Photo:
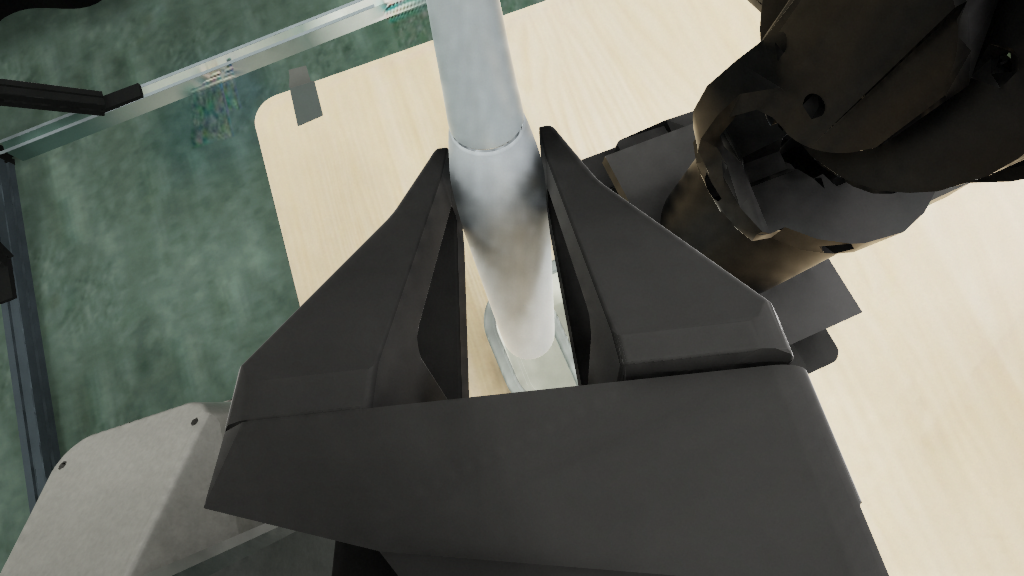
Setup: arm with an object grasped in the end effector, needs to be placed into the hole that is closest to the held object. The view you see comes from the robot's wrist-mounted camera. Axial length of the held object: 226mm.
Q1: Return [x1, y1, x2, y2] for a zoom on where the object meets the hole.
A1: [440, 250, 670, 480]
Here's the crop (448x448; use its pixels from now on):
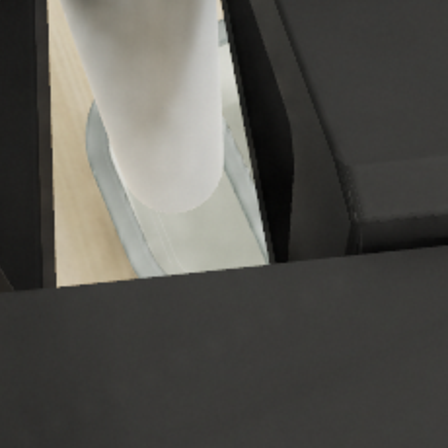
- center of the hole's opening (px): (177, 185)
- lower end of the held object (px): (172, 165)
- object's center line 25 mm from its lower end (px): (166, 132)
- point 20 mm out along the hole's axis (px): (174, 176)
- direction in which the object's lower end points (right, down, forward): [0.09, 0.38, 0.92]
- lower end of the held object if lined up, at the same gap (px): (172, 167)
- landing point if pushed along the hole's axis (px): (177, 183)
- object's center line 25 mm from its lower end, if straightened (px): (169, 150)

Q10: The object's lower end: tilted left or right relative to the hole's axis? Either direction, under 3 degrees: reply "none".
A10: none

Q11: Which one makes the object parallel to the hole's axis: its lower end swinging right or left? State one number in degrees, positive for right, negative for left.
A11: -1

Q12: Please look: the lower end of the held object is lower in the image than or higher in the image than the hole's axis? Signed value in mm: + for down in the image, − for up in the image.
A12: -0.5

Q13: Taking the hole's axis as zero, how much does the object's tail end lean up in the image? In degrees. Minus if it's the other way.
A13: 9
